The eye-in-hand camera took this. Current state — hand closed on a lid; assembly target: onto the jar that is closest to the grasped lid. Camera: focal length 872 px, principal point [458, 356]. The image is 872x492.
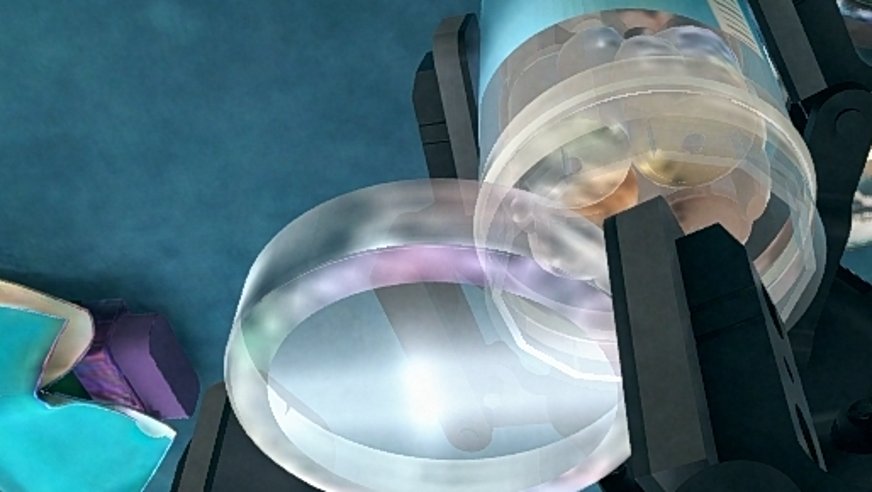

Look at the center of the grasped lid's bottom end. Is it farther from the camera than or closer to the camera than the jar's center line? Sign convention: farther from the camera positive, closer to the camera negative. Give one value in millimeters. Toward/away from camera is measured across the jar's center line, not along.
-9.9

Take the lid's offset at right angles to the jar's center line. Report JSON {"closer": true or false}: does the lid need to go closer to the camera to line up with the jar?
{"closer": false}

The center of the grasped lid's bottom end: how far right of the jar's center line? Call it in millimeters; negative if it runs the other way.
-30.4

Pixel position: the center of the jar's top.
[654, 282]

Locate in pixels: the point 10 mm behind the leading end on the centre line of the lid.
[443, 401]

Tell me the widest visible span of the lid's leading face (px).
414

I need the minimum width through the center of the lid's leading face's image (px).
280

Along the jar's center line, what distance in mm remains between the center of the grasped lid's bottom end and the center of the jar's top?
18.8 mm

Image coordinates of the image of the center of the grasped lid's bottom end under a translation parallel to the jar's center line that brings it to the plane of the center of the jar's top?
[451, 250]

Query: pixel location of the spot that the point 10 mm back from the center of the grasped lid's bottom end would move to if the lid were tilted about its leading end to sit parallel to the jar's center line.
[444, 402]

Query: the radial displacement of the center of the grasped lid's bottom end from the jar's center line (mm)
32.0
